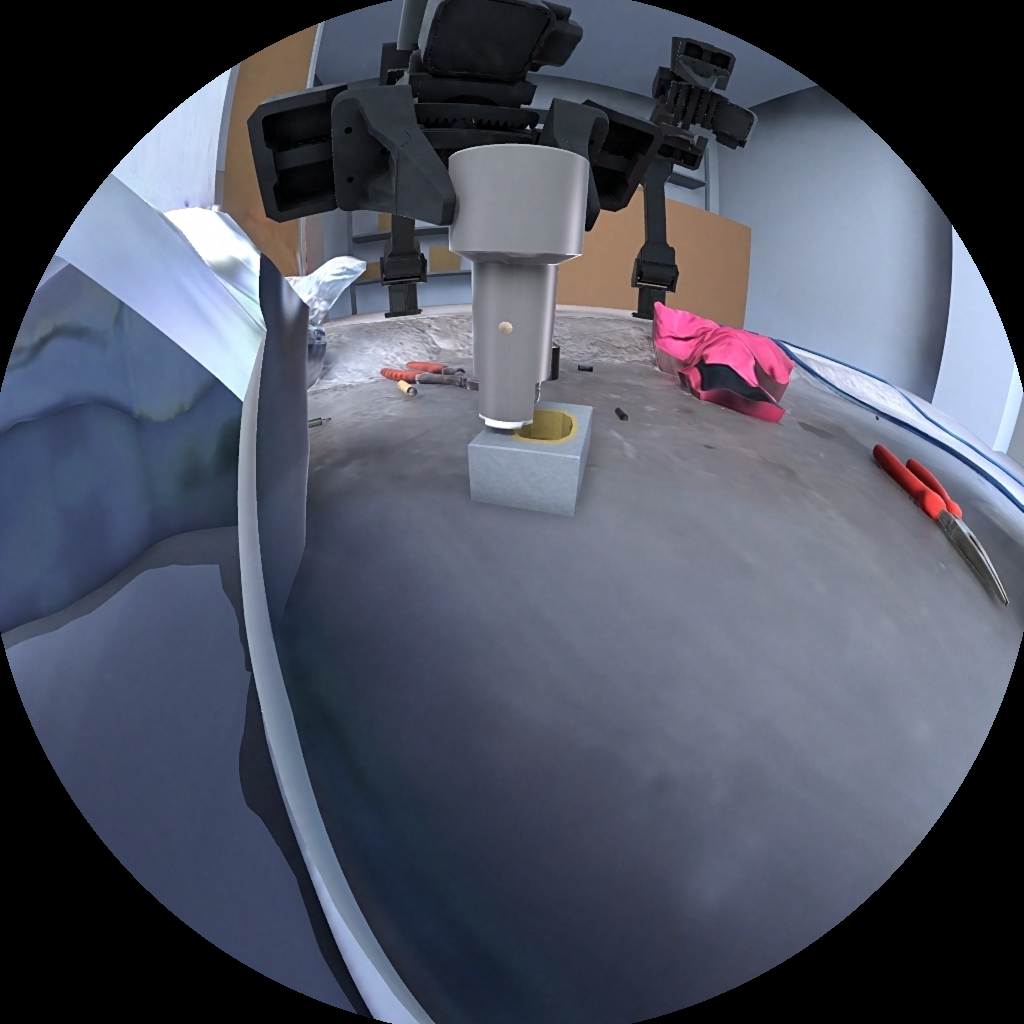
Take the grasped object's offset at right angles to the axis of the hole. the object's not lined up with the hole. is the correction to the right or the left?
to the right
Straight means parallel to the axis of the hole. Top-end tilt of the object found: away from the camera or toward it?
The top end is tilted 10.1° toward the camera.
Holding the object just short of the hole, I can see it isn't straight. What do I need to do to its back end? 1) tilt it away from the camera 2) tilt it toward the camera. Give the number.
1
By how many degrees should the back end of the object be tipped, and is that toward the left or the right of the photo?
2.0°, toward the left.
